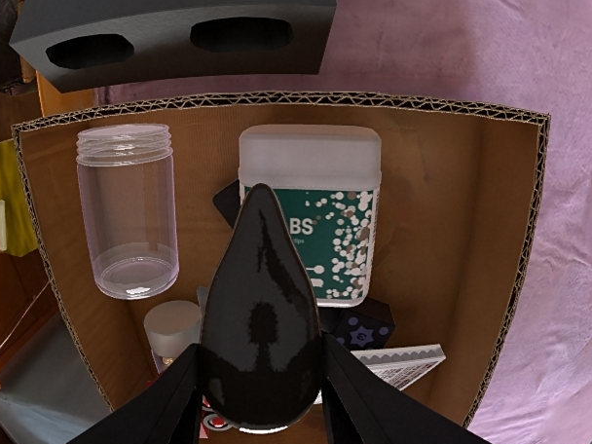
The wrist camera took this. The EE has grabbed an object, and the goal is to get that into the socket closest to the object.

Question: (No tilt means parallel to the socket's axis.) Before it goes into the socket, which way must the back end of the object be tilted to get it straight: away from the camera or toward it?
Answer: The back end must be tilted 6° away from the camera.
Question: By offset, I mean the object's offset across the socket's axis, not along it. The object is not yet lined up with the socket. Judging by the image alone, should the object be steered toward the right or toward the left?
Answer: Toward the left
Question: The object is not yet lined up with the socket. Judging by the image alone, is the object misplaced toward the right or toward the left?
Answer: Toward the right
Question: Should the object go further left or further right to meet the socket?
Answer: left
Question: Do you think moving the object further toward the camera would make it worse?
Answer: No
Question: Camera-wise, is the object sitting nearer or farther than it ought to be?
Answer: farther
